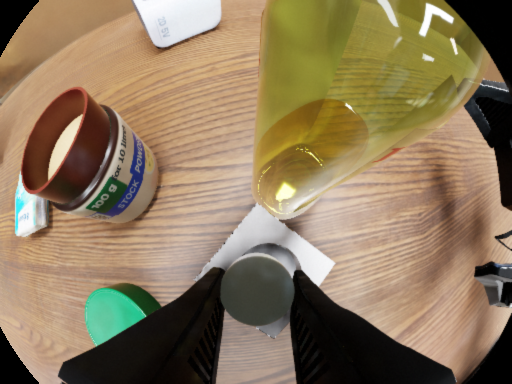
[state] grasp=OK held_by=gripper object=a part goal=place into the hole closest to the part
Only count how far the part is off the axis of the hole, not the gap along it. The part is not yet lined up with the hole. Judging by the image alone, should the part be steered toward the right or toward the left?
Toward the right

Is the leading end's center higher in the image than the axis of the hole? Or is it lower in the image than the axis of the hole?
lower

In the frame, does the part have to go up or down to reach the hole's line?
It has to go up in the frame.

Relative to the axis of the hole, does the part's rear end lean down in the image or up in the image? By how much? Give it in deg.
0°

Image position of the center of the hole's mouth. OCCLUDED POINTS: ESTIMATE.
(268,276)

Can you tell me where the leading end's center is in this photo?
(256,283)

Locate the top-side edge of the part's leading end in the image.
(256,252)

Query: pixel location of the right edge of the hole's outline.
(302,275)

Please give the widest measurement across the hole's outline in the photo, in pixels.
68 px

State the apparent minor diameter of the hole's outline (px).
64 px

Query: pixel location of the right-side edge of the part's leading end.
(288,282)

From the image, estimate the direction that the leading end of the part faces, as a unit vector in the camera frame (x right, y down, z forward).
[0.00, 0.25, 0.97]

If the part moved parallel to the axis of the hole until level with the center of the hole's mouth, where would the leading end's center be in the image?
(256,283)

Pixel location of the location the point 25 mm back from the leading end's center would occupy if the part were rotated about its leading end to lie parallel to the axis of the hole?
(258,295)

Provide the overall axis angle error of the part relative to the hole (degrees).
1°
